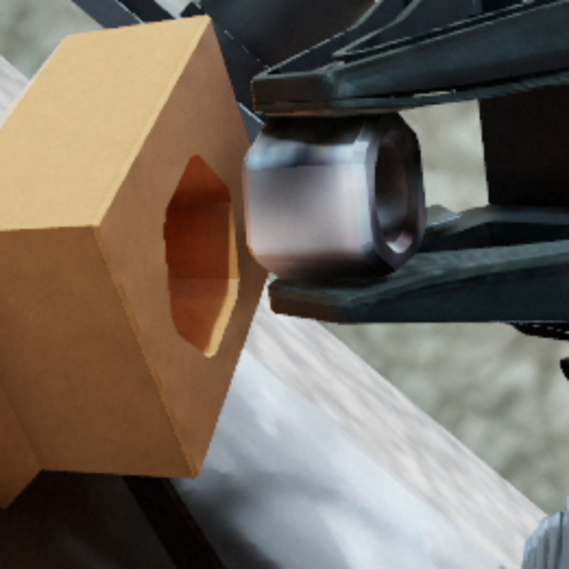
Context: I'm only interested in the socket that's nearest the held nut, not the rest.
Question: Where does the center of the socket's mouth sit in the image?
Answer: [203, 255]
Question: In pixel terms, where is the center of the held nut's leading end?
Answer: [277, 196]
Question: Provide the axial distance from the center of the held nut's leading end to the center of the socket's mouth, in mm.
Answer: 7.3
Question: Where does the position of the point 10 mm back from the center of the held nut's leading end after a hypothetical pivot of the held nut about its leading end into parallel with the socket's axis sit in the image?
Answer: [355, 191]
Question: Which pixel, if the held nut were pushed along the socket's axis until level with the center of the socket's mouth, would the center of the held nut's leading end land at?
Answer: [223, 199]
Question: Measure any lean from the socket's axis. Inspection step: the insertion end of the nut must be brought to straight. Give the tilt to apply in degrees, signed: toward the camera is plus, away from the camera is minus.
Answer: 7°
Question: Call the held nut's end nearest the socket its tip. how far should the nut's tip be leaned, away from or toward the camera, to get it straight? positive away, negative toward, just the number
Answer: -7°
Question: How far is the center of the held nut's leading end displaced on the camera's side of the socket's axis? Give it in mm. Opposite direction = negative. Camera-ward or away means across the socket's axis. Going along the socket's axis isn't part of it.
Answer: -8.0
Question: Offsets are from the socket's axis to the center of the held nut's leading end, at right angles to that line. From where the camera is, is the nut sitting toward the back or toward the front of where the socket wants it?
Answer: back
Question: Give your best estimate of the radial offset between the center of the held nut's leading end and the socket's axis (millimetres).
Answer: 10.6
